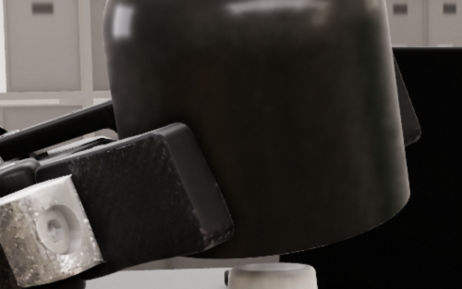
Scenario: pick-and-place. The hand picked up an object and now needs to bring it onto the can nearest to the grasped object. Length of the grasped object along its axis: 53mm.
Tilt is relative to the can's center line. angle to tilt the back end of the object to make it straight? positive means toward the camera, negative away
-14°
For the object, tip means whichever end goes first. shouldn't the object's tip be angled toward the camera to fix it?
yes
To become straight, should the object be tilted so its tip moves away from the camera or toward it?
It should be tilted so its tip moves toward the camera.
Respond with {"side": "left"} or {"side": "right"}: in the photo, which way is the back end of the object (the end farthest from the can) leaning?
{"side": "left"}
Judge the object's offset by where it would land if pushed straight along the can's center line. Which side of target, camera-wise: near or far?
Near.
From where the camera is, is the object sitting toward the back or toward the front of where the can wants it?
front
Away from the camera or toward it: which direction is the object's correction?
Away from the camera.
